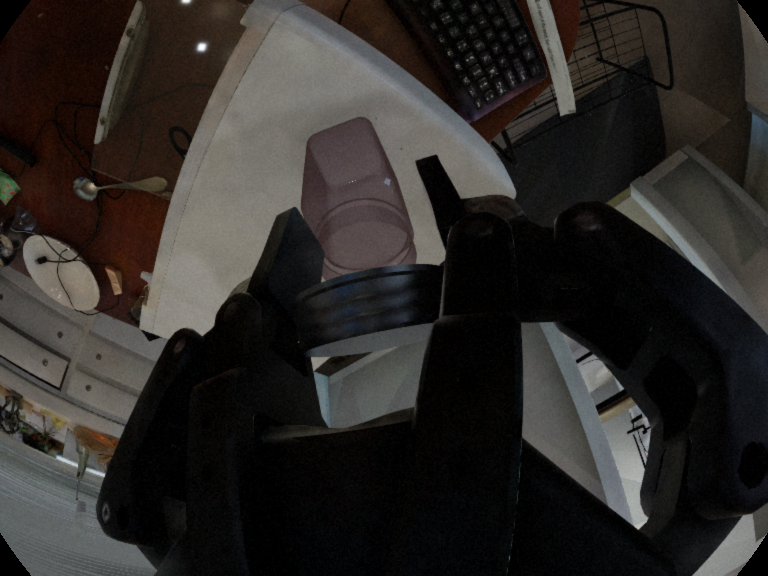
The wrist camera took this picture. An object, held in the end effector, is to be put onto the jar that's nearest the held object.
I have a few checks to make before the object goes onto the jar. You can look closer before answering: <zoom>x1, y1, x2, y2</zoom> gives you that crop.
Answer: <zoom>190, 0, 650, 460</zoom>
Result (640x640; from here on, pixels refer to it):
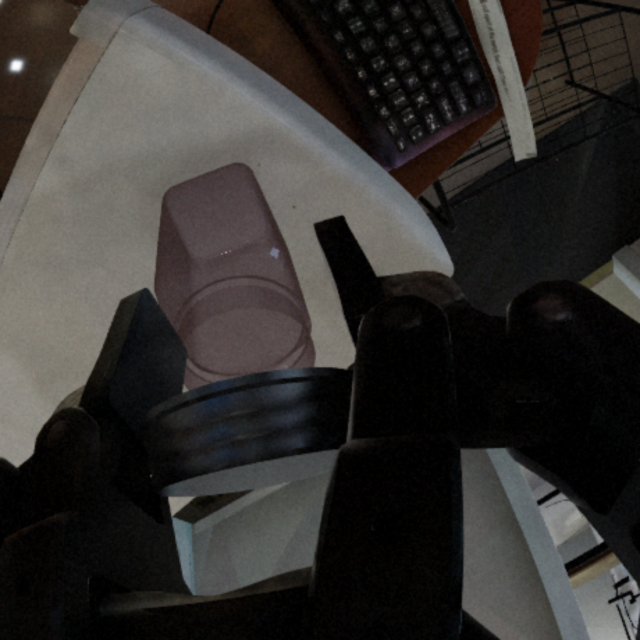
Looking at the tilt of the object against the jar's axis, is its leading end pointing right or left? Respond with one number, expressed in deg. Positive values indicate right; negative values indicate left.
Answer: -3
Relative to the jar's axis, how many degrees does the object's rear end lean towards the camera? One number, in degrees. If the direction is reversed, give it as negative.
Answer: -26
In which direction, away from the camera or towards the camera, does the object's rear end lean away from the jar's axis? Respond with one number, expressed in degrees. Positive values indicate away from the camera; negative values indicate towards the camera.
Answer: +26
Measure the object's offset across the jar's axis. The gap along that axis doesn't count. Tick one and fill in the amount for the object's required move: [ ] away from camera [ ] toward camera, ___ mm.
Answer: Away from camera, 18.7 mm
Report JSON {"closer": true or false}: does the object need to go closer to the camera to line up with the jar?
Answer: {"closer": false}
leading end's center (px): (256, 413)
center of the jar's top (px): (248, 365)
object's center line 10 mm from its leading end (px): (266, 466)
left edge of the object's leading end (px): (141, 434)
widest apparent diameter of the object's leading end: 238 px
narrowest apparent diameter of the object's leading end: 64 px
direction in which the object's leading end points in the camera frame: [-0.19, -0.94, 0.27]
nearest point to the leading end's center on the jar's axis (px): (262, 468)
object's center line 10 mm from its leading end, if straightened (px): (263, 458)
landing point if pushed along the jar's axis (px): (242, 308)
